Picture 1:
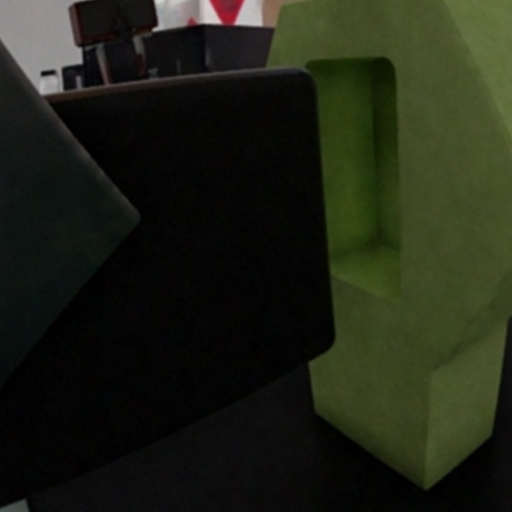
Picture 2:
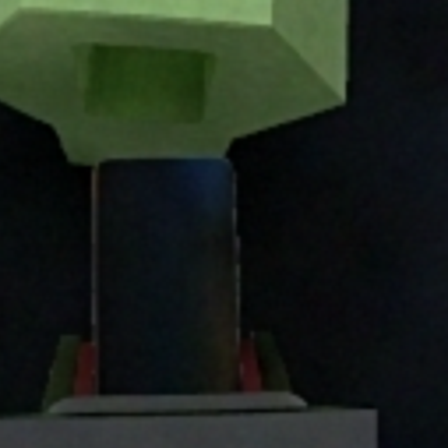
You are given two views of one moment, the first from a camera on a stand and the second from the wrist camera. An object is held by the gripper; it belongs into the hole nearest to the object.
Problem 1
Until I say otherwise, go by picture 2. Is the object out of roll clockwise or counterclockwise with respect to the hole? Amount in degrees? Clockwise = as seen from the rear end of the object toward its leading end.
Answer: 1 degree counterclockwise
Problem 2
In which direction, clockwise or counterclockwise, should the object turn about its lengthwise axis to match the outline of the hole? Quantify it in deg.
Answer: 1 degree clockwise
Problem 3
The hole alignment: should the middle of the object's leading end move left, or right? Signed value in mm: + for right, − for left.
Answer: -4.9
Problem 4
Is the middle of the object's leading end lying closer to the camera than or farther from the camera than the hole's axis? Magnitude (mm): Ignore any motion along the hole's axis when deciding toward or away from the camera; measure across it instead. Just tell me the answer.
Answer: 0.2 mm farther
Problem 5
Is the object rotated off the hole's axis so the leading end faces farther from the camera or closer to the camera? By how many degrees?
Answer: 0 degrees
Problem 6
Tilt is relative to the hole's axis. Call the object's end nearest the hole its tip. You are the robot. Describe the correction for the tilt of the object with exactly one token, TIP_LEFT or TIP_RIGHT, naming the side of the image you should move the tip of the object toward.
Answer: TIP_RIGHT
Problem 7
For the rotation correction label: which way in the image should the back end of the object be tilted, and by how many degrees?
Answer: Left, 5°
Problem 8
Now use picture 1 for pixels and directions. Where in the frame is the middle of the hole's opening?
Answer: [349, 178]
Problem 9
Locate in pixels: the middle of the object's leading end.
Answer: [281, 206]
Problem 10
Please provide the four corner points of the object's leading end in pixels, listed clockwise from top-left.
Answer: [229, 74], [322, 67], [343, 347], [255, 302]
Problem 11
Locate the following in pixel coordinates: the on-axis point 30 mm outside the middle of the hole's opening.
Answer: [199, 215]
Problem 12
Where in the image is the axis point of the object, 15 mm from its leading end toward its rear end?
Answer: [197, 232]
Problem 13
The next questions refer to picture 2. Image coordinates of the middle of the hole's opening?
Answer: [143, 87]
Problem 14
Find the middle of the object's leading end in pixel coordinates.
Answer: [162, 180]
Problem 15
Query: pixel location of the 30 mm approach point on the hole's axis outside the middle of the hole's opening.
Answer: [131, 240]
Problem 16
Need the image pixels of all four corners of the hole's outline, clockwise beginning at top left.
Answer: [70, 41], [219, 52], [201, 124], [84, 115]
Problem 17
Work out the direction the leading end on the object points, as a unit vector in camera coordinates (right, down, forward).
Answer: [-0.02, -0.99, 0.12]
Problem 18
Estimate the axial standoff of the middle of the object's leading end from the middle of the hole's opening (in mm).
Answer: 18.1
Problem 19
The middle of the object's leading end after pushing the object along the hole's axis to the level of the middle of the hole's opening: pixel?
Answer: [168, 89]
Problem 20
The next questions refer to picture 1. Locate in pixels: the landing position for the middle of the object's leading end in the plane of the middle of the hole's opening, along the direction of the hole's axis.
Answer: [367, 183]
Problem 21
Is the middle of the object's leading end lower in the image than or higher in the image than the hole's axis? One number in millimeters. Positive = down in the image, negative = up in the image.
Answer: 1.8
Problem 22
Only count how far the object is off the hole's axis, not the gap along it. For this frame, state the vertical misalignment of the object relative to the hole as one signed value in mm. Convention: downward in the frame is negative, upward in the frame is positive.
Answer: -1.8 mm
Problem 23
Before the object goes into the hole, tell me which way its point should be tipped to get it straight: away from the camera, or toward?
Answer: Toward
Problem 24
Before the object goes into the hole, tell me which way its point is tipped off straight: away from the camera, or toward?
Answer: Away
